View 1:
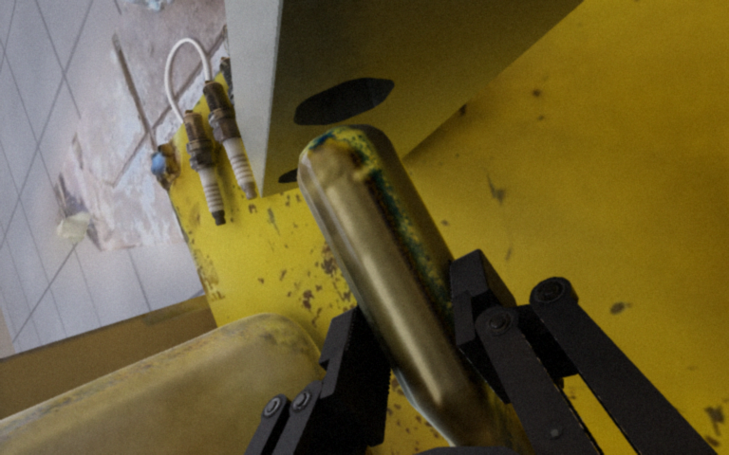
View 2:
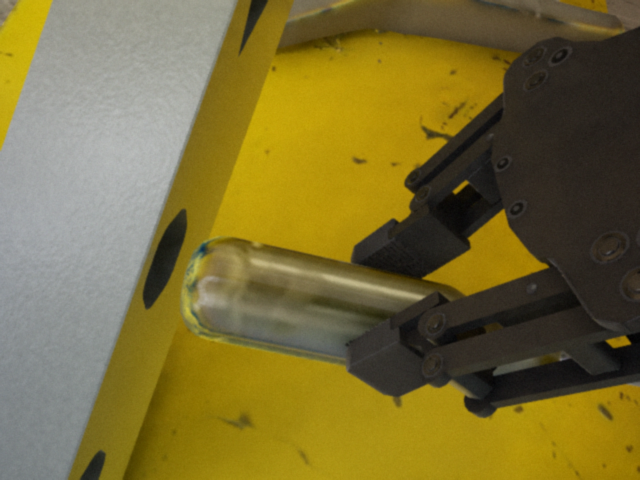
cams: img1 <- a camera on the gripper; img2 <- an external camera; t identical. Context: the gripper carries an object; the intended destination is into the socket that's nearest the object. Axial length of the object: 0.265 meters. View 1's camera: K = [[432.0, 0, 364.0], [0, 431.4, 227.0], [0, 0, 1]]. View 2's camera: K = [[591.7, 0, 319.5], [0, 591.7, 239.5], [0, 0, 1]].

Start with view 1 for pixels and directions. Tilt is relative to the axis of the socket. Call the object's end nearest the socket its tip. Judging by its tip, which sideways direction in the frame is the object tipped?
Left
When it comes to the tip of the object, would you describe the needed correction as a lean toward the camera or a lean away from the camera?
Toward
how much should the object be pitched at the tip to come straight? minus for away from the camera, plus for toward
+4.7°
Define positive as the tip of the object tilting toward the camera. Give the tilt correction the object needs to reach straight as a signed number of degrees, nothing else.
4.7
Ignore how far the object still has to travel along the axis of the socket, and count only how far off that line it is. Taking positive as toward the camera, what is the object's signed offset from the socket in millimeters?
-1 mm
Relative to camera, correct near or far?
Near
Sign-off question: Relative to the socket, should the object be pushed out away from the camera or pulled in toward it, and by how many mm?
In toward the camera, 1 mm
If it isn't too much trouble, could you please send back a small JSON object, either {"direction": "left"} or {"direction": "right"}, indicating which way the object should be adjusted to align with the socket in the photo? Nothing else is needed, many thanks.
{"direction": "right"}
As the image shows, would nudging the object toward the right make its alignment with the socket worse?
No
